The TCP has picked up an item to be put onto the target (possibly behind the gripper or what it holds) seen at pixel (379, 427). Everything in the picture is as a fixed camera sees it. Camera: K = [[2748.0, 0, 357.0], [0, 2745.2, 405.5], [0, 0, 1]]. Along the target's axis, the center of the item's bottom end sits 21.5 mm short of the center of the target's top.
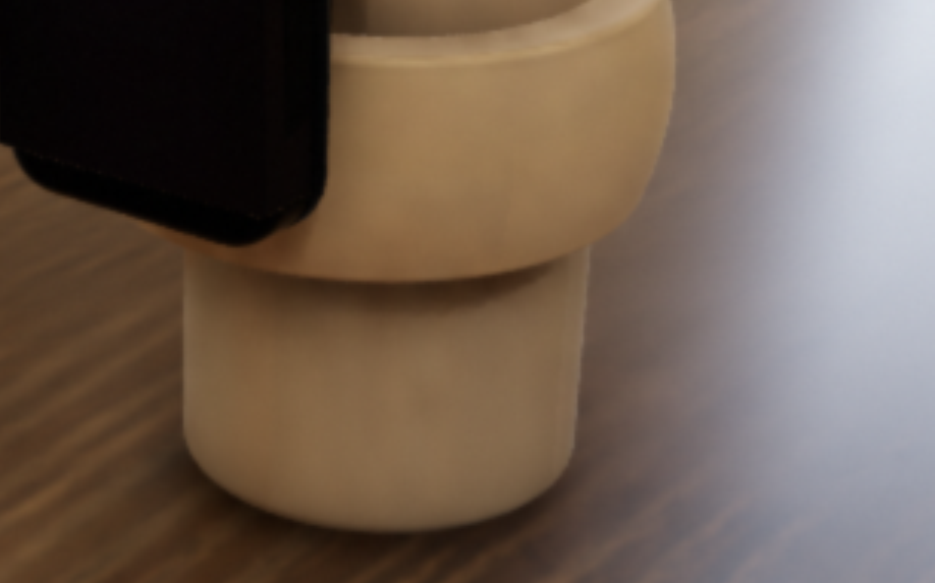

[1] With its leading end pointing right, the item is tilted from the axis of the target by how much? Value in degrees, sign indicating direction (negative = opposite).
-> -1

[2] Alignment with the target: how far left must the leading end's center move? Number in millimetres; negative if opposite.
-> -1.9
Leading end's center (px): [364, 163]
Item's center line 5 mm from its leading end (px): [367, 98]
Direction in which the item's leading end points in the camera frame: [-0.04, 0.88, 0.48]
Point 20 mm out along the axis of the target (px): [390, 183]
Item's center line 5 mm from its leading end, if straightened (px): [367, 97]
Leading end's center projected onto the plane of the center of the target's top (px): [354, 426]
